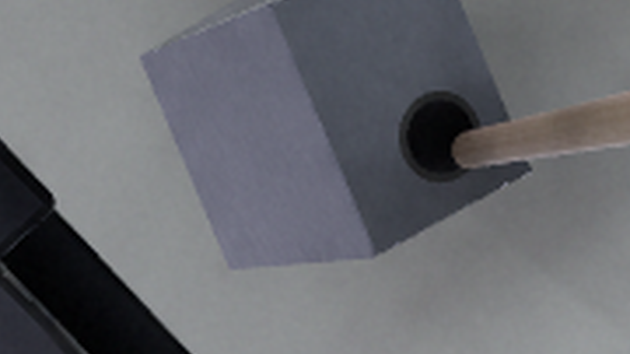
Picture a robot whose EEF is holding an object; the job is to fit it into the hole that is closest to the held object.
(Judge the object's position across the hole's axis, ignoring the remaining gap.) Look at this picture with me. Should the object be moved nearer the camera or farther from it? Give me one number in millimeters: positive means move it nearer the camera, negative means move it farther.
+1.8 mm

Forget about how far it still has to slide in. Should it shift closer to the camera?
Yes

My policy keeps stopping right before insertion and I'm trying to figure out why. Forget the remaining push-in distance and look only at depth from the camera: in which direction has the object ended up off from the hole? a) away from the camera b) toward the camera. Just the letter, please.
a

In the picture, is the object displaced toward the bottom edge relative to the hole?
Yes
